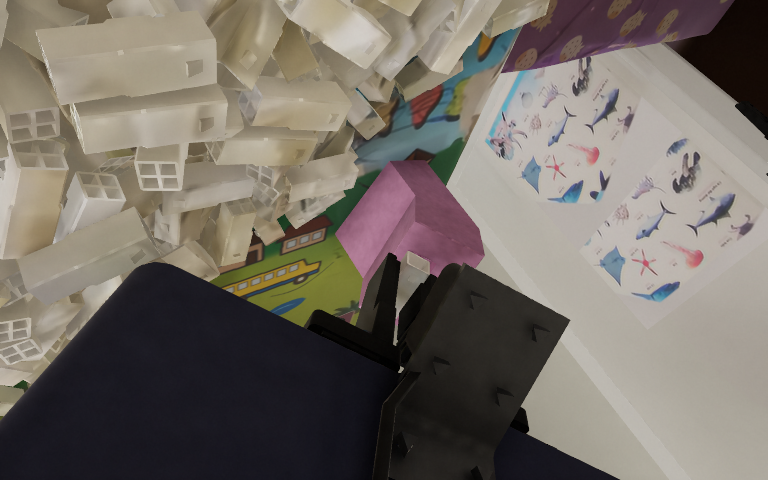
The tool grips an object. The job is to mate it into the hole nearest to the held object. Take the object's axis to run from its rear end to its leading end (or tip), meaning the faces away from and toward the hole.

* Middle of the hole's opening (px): (405, 282)
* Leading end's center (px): (401, 281)
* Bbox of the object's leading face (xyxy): [374, 250, 429, 309]
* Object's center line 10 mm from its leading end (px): (400, 295)
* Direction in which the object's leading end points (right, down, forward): [0.07, -0.47, 0.88]
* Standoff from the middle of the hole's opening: 2.1 cm
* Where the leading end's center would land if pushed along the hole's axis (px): (402, 253)
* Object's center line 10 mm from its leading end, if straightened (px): (400, 295)
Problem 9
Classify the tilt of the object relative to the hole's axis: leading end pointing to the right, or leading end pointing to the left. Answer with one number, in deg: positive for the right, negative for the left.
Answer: 1
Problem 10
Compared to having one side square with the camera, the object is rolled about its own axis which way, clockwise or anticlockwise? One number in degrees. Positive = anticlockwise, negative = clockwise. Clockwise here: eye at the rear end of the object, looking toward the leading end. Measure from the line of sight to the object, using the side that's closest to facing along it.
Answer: -27
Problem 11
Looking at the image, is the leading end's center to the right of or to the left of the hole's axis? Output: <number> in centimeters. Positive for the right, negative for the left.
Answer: -0.2
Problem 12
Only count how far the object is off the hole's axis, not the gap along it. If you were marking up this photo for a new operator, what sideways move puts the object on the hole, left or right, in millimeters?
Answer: Right, 2 mm
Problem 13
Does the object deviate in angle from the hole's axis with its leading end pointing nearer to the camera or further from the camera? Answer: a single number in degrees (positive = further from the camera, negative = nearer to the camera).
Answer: 1
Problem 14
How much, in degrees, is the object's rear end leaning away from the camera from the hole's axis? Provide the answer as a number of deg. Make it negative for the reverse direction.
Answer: -1
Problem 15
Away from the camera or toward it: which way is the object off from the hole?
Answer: toward
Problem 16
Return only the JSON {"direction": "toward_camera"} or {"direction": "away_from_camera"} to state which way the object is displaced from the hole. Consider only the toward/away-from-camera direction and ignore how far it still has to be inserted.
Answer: {"direction": "toward_camera"}
